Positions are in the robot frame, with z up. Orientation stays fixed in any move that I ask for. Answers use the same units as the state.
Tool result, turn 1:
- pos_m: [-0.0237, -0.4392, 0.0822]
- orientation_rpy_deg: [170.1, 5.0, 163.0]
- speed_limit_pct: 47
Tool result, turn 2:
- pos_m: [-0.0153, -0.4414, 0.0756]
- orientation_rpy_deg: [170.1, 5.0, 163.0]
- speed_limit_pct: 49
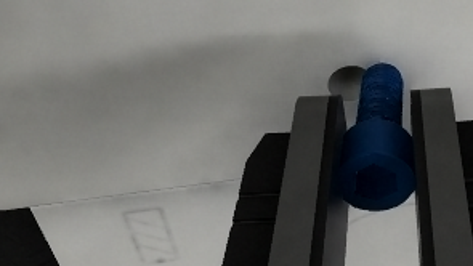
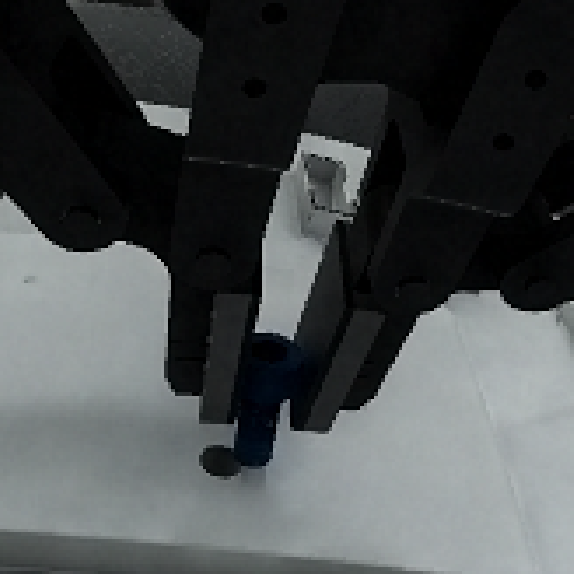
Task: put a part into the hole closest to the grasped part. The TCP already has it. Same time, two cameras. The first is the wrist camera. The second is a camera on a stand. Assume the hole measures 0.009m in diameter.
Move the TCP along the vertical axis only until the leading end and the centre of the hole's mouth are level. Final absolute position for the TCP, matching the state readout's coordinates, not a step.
[-0.0153, -0.4414, 0.0742]
